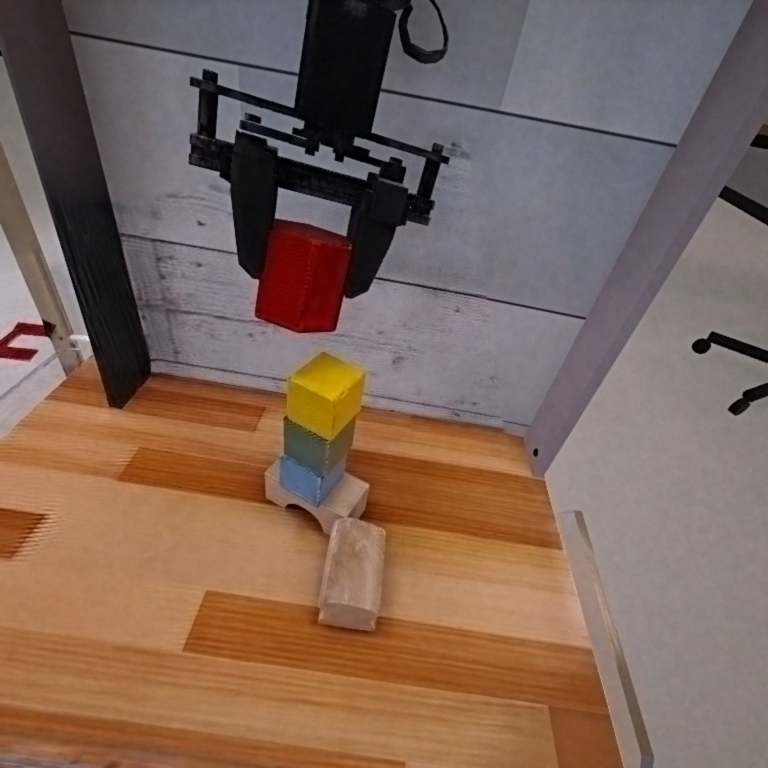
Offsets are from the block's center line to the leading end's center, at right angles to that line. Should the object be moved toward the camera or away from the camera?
toward the camera

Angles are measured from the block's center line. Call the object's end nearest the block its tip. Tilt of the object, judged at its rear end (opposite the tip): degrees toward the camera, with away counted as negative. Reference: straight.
-13°

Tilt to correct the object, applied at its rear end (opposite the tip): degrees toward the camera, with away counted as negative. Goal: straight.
13°

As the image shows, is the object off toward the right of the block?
No

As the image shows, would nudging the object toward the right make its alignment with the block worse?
No

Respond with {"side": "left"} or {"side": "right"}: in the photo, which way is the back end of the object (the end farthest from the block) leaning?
{"side": "right"}
